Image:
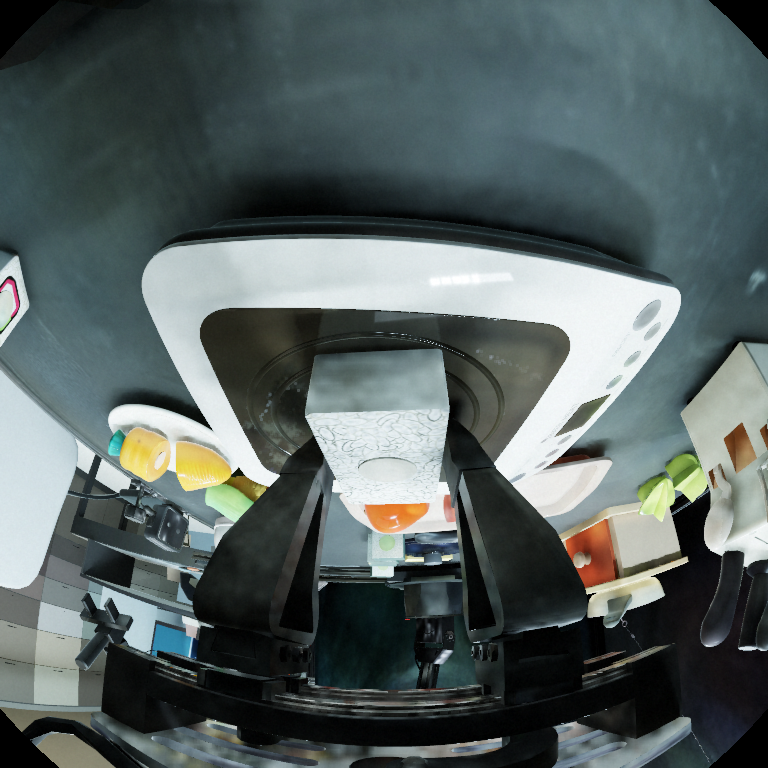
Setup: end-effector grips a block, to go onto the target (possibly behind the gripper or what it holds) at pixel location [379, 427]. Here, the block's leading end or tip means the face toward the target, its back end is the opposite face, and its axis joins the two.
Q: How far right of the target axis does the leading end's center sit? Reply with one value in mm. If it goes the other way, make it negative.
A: 2.3
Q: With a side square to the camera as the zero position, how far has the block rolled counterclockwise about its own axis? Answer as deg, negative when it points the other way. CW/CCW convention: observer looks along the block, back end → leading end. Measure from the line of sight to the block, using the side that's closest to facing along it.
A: 4.3
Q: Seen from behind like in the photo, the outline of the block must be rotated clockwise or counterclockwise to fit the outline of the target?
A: clockwise
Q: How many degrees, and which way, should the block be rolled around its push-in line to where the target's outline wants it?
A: 7.9° clockwise.
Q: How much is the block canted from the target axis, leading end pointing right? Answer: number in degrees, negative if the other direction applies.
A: 0.2
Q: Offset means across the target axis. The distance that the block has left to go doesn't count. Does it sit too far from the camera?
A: No.
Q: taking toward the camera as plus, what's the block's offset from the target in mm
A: +7.0 mm
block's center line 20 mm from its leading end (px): (385, 469)
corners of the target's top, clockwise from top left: (117, 254), (653, 284), (493, 494), (250, 486)
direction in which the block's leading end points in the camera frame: [0.01, -0.79, 0.62]
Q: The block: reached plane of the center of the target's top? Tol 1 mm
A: yes
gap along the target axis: 0.5 mm
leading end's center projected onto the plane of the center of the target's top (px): (386, 417)
